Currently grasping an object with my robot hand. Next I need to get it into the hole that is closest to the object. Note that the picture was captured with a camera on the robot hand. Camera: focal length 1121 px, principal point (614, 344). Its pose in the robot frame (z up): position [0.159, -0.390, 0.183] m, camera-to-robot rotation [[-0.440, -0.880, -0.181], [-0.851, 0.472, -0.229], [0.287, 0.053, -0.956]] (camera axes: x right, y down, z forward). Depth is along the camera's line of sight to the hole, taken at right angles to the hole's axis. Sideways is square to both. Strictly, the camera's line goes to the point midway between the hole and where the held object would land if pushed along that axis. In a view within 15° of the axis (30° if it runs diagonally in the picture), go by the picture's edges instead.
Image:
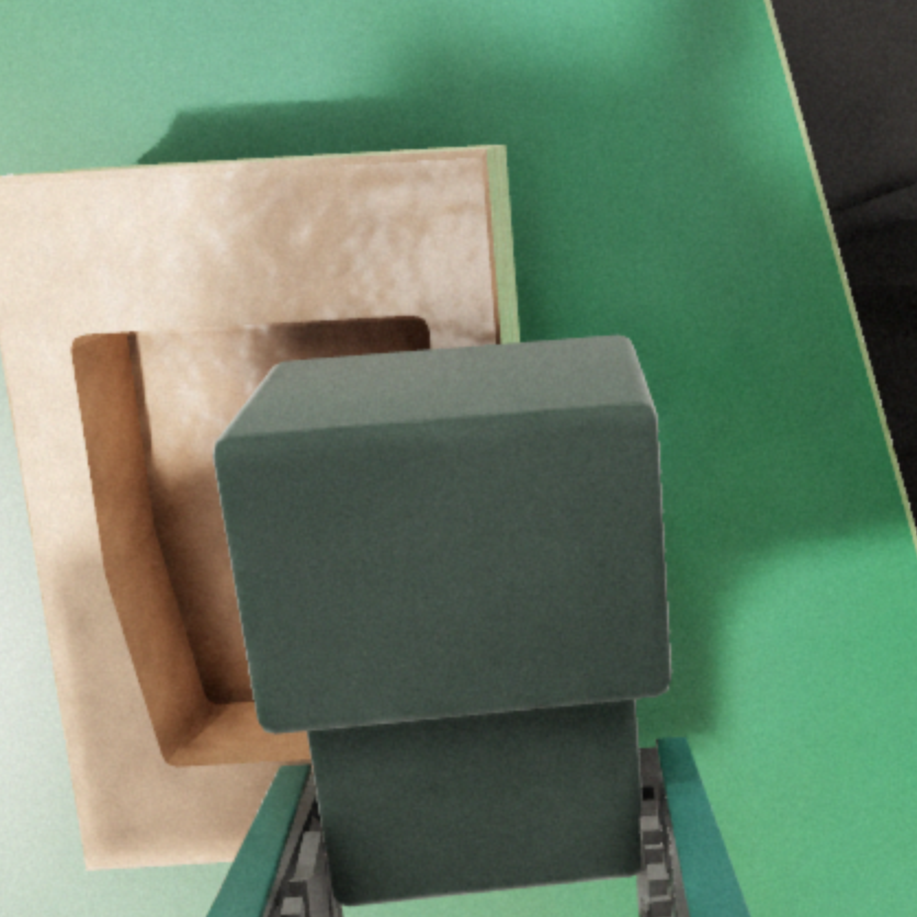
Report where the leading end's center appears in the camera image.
(476, 565)
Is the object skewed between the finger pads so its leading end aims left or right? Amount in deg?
0 deg
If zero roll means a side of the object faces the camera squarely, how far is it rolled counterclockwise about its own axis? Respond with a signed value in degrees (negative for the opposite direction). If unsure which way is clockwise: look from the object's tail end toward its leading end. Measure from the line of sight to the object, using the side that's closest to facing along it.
11
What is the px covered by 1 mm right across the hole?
7.3
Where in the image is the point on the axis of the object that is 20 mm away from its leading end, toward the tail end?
(468, 642)
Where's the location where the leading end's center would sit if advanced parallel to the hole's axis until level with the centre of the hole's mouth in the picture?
(480, 550)
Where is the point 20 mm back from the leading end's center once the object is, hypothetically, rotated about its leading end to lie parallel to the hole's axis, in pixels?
(458, 631)
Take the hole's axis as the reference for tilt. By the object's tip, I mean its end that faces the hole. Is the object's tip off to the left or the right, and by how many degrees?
The left, 5°
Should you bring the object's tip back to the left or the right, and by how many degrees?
The right, 5°
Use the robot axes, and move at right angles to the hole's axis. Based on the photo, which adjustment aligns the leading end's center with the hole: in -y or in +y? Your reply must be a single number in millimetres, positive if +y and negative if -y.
24.3
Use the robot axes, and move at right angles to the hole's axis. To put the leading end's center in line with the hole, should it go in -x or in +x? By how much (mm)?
12.6 mm +x
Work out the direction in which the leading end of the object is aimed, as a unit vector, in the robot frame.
[0.09, -0.28, -0.96]
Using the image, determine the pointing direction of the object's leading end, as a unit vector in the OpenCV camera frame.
[-0.07, -0.26, 0.96]
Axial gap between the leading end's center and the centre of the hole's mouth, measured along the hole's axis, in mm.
5.3 mm
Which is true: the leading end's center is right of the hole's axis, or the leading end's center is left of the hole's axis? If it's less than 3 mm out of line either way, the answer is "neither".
Right
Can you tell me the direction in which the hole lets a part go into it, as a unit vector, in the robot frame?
[0.00, -0.30, -0.95]
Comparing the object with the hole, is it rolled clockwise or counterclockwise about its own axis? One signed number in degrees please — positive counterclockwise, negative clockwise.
1
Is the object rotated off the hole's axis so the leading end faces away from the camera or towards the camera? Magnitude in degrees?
2 deg towards
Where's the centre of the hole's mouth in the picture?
(275, 550)
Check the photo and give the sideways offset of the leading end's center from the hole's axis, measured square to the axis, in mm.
28.5
